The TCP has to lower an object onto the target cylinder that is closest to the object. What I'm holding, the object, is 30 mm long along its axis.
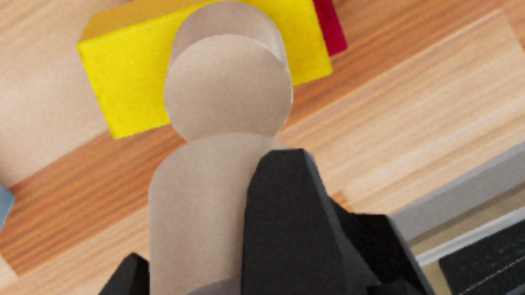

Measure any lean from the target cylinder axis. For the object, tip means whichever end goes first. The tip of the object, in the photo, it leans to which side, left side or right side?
left
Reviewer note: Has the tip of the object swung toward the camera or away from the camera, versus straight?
The tip has swung 19° toward the camera.
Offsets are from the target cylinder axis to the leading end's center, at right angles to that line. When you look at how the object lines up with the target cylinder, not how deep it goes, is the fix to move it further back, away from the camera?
No
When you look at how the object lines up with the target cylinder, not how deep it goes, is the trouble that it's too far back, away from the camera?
Yes
